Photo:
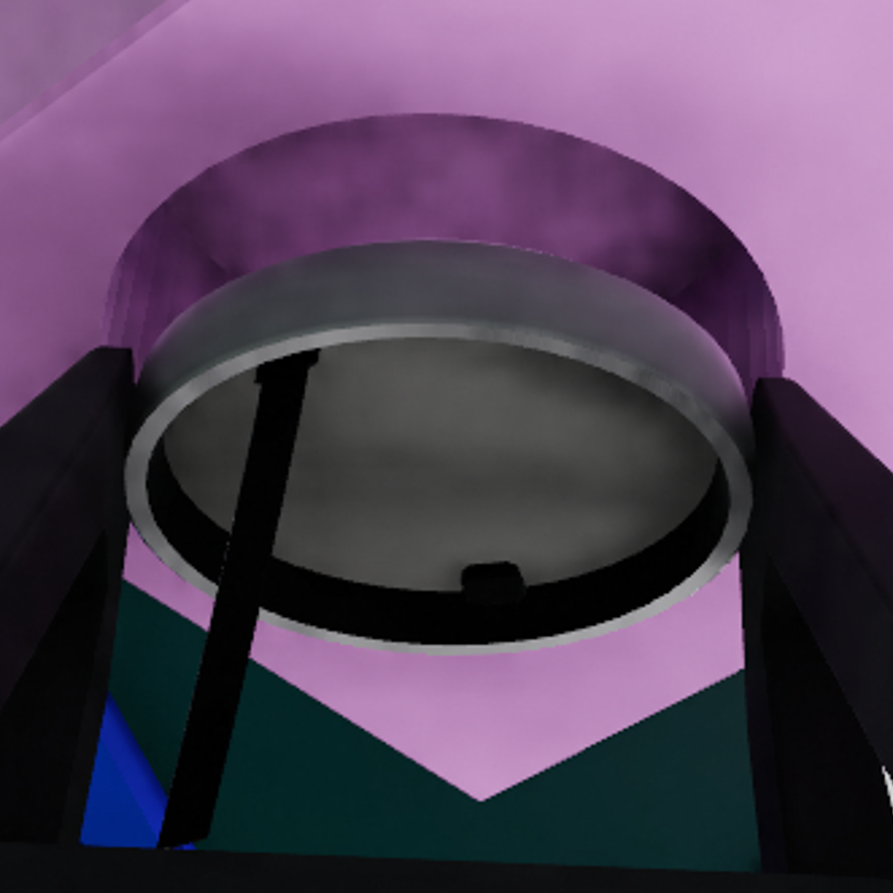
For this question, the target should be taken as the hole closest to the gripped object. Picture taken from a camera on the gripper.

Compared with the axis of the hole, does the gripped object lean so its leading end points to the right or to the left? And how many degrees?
left, 1°

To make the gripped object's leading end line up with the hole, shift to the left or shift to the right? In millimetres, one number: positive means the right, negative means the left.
-0.3

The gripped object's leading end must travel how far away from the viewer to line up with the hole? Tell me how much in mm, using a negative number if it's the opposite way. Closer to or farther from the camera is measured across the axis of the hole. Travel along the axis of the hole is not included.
-0.3

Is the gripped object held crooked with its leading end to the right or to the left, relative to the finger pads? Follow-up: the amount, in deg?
0°

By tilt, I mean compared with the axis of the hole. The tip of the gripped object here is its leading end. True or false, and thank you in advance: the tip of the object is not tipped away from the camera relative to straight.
True

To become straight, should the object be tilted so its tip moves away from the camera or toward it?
It should be tilted so its tip moves away from the camera.

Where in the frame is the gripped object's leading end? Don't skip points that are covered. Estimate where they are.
[443, 400]

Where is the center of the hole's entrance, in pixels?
[442, 362]

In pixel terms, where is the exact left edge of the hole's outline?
[100, 340]

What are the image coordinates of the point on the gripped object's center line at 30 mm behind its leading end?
[425, 771]

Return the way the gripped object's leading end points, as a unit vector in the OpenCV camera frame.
[0.02, -0.71, 0.70]

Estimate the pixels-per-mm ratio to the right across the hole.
12.7

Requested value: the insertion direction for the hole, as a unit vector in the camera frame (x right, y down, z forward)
[0.03, -0.61, 0.79]

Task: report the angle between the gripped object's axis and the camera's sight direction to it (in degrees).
57°

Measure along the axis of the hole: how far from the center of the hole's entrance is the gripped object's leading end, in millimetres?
3.7 mm

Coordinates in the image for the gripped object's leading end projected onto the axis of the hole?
[439, 398]

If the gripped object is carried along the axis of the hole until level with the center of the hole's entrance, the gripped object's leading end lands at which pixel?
[445, 364]

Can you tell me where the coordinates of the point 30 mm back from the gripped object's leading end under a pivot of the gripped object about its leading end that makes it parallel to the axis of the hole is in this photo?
[420, 741]

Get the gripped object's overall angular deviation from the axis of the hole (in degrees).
8°
